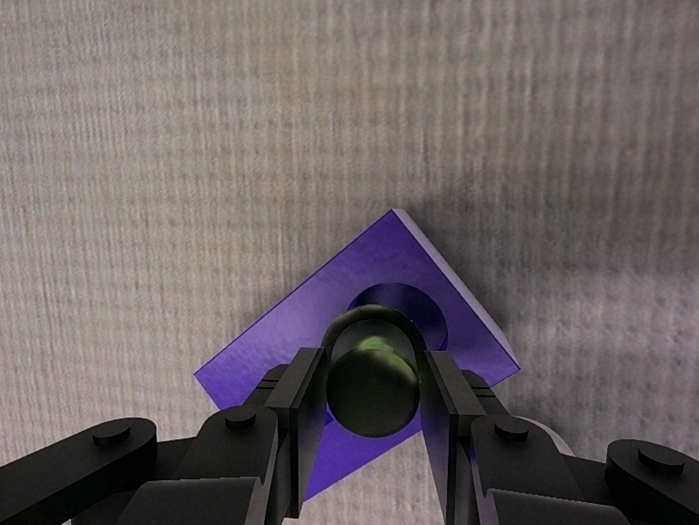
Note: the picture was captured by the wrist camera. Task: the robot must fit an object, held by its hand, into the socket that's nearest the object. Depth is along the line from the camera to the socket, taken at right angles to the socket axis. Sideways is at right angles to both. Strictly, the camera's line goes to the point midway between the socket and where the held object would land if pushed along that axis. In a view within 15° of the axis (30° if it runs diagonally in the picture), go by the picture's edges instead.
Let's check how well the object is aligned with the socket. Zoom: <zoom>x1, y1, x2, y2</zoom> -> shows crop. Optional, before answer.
<zoom>320, 190, 570, 440</zoom>
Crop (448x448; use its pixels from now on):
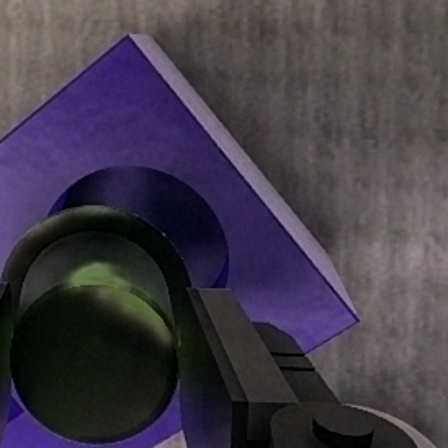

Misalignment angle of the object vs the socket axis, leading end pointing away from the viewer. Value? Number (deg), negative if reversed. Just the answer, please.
+7

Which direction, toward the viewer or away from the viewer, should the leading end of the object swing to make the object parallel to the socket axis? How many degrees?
toward, 7 deg

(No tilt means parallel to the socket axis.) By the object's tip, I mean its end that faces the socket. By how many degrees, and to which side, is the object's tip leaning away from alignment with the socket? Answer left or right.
8 degrees, left

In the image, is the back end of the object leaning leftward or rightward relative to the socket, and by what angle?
Rightward, 8°

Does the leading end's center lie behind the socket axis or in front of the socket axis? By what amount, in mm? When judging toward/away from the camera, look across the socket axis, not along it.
behind, 5 mm
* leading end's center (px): (94, 299)
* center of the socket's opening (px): (131, 258)
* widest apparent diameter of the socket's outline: 194 px
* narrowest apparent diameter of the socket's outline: 179 px
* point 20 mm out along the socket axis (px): (115, 296)
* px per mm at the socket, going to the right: 5.2
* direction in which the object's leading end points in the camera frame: [0.06, -0.07, 1.00]
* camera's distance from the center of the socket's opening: 13.4 cm
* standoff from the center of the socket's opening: 13 mm
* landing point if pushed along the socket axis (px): (106, 275)
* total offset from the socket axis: 6 mm
